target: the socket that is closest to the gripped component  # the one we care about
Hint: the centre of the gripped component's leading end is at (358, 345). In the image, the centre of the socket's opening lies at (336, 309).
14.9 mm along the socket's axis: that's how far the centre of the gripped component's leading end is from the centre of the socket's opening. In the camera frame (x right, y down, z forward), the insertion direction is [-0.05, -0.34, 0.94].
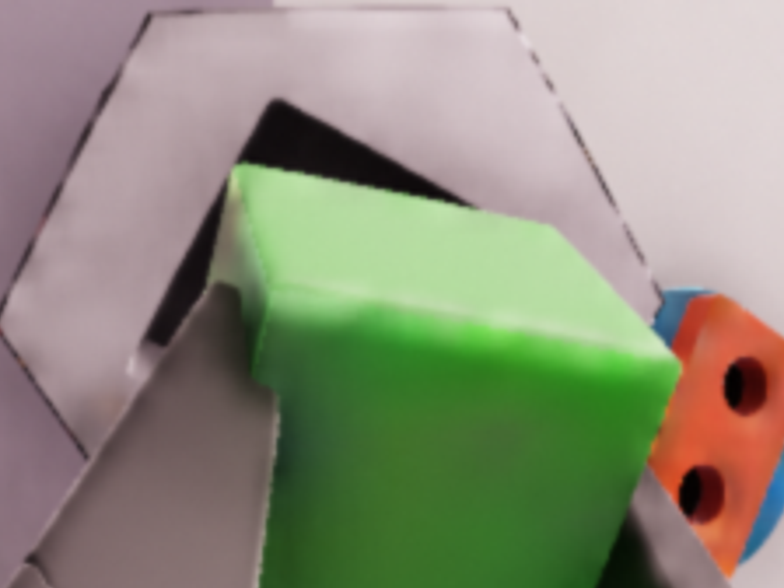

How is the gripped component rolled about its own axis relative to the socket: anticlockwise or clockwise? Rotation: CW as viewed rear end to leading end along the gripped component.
anticlockwise

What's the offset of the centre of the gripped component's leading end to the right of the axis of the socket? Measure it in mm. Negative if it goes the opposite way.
0.5

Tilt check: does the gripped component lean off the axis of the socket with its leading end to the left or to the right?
left

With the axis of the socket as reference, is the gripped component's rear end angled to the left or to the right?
right

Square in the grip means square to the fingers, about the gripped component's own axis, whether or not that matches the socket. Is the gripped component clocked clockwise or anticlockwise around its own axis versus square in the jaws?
anticlockwise

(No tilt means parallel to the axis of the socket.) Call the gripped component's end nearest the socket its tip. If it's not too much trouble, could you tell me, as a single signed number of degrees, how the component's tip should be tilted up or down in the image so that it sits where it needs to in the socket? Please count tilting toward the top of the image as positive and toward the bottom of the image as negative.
-10°

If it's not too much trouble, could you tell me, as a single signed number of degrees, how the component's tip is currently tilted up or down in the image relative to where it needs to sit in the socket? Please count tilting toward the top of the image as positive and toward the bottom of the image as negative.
+10°

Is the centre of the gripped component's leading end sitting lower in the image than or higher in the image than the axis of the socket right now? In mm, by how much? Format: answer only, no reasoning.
higher, 0.3 mm

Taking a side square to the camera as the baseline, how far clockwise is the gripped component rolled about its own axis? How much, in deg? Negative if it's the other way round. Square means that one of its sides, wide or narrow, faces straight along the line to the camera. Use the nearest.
36

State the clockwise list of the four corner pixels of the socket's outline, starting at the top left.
(272, 94), (548, 249), (393, 508), (122, 373)

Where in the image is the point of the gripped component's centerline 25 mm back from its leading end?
(424, 501)

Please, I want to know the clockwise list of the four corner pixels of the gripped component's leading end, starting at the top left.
(232, 158), (557, 224), (464, 506), (166, 464)

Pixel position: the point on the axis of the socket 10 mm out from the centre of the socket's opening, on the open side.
(346, 334)

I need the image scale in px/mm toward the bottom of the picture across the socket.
10.4

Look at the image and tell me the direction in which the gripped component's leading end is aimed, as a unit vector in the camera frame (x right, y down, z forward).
[-0.12, -0.49, 0.86]

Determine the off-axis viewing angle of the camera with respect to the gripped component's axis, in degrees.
26°

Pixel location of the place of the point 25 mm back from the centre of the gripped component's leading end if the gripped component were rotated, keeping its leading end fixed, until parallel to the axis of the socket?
(400, 442)
